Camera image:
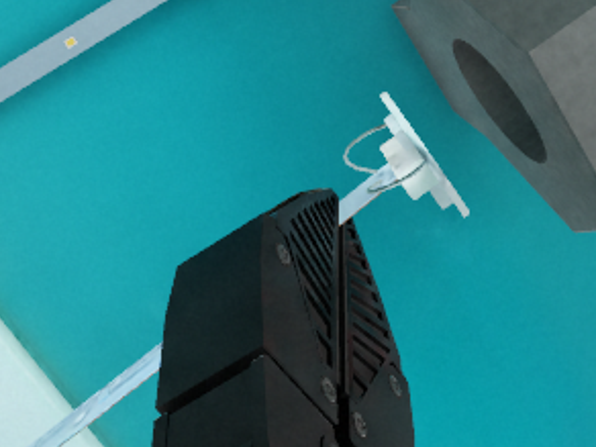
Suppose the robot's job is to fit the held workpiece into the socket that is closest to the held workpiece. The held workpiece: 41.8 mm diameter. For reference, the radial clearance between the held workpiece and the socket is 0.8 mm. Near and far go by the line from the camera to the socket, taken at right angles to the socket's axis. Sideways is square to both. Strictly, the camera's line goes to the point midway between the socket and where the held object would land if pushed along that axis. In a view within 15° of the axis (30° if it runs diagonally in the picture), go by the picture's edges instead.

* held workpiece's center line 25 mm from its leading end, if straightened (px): (355, 200)
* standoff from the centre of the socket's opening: 25.1 mm
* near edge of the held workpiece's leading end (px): (427, 150)
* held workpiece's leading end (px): (426, 150)

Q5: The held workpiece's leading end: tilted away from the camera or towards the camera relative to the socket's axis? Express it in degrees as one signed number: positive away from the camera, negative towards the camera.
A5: -6

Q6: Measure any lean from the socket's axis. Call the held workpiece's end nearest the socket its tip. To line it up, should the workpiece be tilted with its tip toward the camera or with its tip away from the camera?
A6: Tilt it 6° with its tip away from the camera.
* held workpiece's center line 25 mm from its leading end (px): (356, 201)
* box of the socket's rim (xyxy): [452, 38, 546, 163]
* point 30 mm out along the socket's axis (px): (413, 159)

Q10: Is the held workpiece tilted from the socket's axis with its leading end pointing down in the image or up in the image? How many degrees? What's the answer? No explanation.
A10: 1 deg up

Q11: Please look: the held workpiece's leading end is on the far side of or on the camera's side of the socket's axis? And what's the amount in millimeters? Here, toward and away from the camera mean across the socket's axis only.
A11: Can't tell exactly from this view: probably between 0.0 mm and 11.0 mm to the far side. I'd look again from closer, or from another side.
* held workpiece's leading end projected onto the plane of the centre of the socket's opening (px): (495, 102)
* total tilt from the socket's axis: 6 deg
